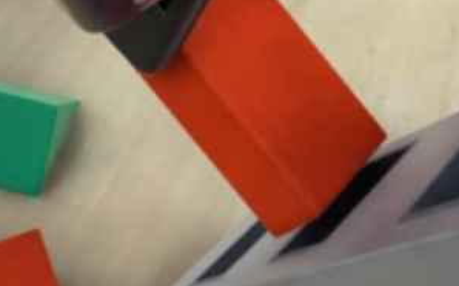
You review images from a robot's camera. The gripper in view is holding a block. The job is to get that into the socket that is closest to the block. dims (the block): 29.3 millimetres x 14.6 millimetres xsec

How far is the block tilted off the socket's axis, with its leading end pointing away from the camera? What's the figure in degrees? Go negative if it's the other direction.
-1
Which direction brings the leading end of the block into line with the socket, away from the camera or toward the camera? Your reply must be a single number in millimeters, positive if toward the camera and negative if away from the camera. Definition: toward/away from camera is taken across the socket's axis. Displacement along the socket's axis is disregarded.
0.0
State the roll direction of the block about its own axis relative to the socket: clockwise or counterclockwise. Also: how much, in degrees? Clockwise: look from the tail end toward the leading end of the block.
counterclockwise, 8 degrees
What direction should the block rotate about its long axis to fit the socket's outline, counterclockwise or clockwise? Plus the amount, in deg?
clockwise, 8 degrees
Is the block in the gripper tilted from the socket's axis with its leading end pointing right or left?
right
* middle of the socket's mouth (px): (345, 199)
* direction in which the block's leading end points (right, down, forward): [0.63, 0.77, 0.04]
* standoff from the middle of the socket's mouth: 3.4 mm
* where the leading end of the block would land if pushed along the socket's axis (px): (344, 200)
